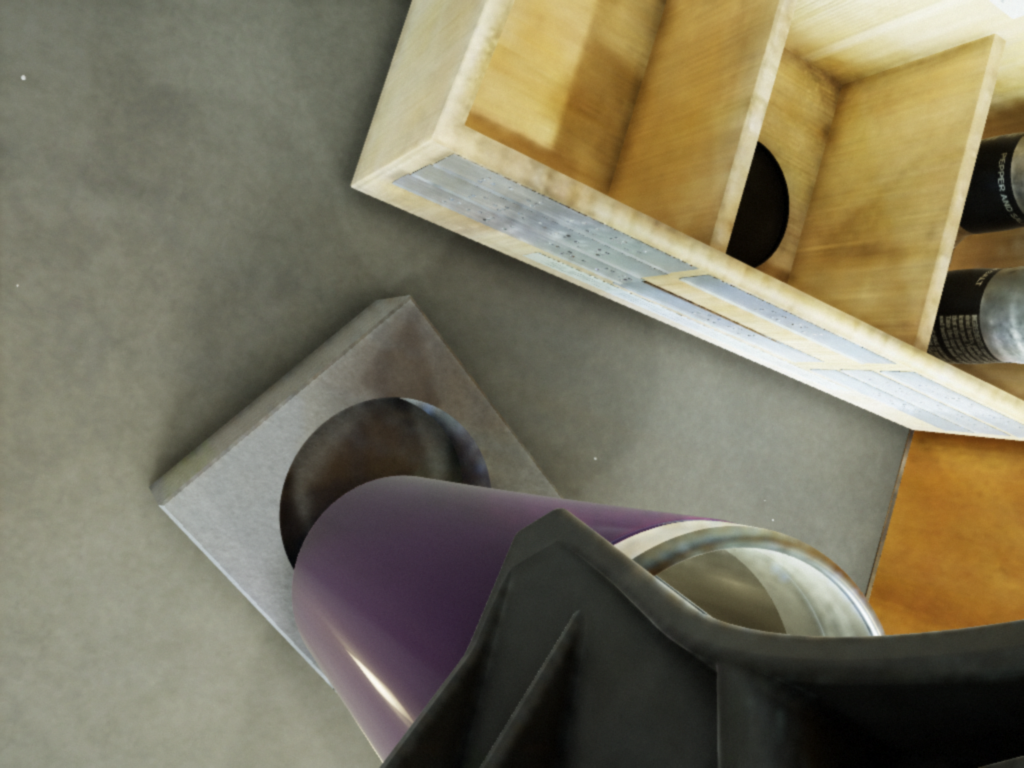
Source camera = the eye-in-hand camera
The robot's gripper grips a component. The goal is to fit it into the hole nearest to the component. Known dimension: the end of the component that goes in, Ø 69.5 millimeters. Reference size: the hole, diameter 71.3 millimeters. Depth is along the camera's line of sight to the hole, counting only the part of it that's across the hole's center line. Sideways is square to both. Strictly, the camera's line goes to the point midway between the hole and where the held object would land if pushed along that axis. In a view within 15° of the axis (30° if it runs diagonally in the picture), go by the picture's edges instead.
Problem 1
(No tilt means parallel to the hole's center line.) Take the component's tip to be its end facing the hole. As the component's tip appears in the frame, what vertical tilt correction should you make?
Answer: Tip tilted up

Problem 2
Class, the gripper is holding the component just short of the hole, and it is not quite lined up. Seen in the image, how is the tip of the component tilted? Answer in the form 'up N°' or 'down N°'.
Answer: down 2°

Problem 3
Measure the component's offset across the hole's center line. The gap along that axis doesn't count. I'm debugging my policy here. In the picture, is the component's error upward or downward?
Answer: Downward

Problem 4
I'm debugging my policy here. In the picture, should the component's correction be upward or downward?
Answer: Upward

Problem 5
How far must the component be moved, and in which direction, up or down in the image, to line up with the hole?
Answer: 19 mm up

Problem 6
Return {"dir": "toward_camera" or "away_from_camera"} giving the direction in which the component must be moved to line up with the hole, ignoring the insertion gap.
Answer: {"dir": "toward_camera"}

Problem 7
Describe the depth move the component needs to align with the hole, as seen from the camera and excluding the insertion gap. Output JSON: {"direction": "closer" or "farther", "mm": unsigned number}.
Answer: {"direction": "closer", "mm": 12}

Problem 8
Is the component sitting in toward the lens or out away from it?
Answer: out
